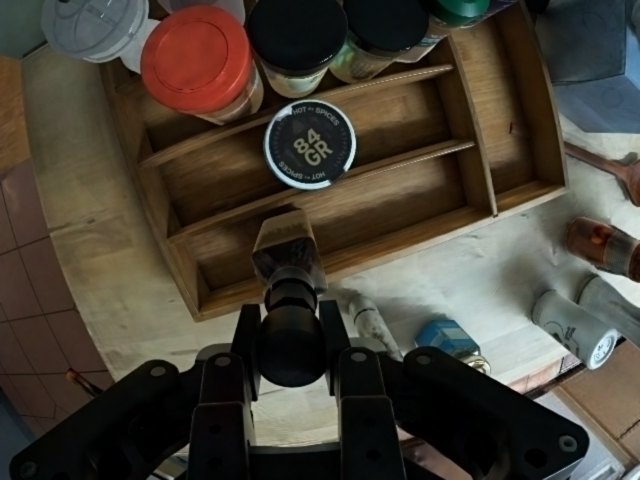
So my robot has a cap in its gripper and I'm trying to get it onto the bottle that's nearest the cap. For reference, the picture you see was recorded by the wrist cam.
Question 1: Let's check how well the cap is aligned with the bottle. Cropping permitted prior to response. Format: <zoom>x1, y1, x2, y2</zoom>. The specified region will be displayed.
<zoom>230, 280, 340, 390</zoom>
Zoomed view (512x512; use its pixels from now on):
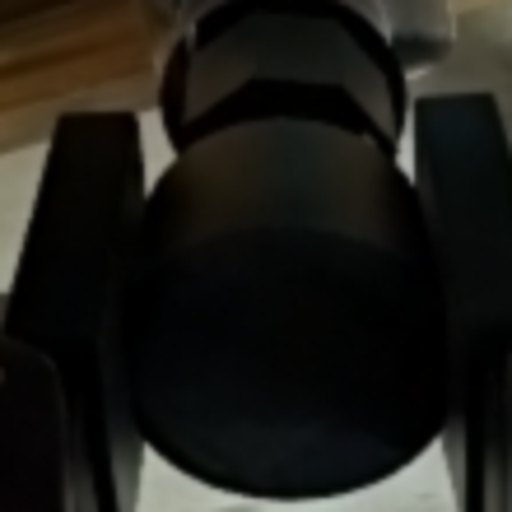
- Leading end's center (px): (285, 245)
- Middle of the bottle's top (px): (285, 177)
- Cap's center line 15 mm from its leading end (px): (287, 343)
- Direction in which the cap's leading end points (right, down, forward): [-0.09, -0.27, 0.96]
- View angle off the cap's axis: 32 degrees

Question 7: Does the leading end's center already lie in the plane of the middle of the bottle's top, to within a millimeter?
No
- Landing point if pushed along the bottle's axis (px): (283, 191)

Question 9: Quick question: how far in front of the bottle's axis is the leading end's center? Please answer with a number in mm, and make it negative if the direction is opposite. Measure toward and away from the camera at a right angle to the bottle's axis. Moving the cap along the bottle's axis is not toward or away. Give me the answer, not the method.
-1.6
